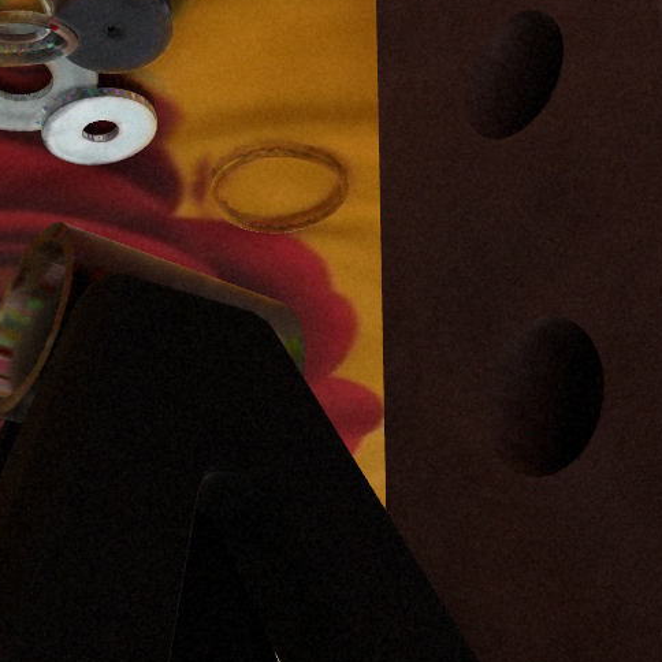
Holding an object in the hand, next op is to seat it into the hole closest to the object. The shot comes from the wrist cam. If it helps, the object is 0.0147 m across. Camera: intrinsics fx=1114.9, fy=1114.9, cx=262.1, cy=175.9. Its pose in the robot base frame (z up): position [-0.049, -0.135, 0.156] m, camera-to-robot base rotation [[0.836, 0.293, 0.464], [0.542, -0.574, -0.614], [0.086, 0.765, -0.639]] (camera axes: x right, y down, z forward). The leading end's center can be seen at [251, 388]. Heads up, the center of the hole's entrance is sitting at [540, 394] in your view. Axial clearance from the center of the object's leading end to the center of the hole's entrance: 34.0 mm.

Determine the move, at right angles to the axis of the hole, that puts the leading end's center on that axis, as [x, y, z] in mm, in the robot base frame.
[0.0, 0.9, -6.7]

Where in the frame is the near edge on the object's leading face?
[298, 403]

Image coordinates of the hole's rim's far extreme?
[487, 382]

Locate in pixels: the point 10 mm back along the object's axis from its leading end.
[145, 354]

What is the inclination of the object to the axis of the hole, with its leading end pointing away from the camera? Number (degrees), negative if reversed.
0

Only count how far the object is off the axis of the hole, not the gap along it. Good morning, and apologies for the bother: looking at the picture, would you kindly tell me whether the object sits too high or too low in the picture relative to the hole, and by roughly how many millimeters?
Too low, by 5.9 mm

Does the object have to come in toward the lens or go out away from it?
out

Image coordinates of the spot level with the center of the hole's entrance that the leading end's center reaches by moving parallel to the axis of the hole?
[551, 461]

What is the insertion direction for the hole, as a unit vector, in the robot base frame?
[1.00, 0.00, 0.00]

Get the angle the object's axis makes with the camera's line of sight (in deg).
60

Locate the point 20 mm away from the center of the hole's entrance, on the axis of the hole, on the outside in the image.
[381, 350]

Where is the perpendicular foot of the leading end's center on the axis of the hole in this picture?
[251, 313]

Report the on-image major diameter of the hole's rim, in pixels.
162

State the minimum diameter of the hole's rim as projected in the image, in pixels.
116

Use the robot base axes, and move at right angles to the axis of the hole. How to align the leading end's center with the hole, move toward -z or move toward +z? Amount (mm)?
6.7 mm -z

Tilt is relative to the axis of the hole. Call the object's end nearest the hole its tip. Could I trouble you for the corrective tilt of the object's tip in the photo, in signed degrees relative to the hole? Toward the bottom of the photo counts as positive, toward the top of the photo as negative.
-3°
